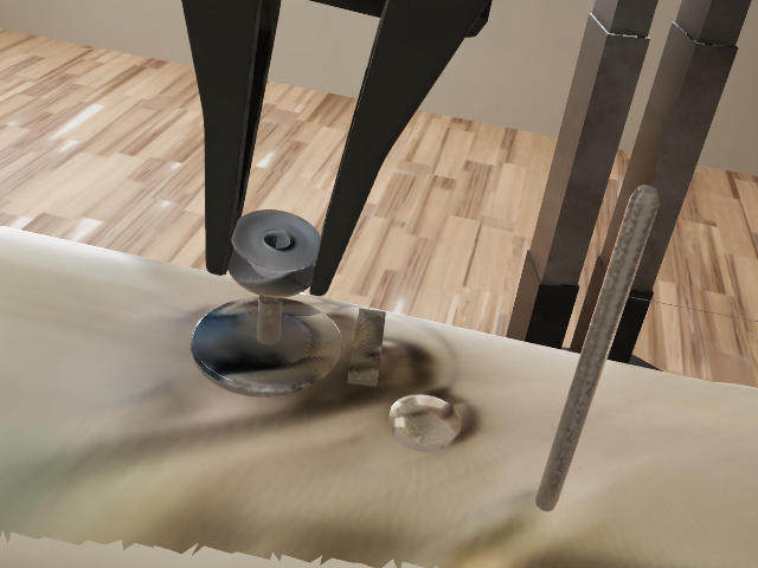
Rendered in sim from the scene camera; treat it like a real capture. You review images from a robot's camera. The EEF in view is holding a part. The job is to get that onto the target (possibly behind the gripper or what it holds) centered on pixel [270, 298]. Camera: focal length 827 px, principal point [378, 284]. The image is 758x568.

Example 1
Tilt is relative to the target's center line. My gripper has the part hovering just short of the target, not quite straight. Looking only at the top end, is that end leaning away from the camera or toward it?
Toward the camera.

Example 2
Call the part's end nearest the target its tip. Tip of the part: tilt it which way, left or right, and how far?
6° to the right

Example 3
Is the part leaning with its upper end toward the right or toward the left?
Its upper end is leaning toward the right.

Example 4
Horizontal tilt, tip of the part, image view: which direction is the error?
Left

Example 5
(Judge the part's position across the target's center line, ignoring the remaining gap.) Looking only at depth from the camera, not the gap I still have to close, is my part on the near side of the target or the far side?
It's on the far side.
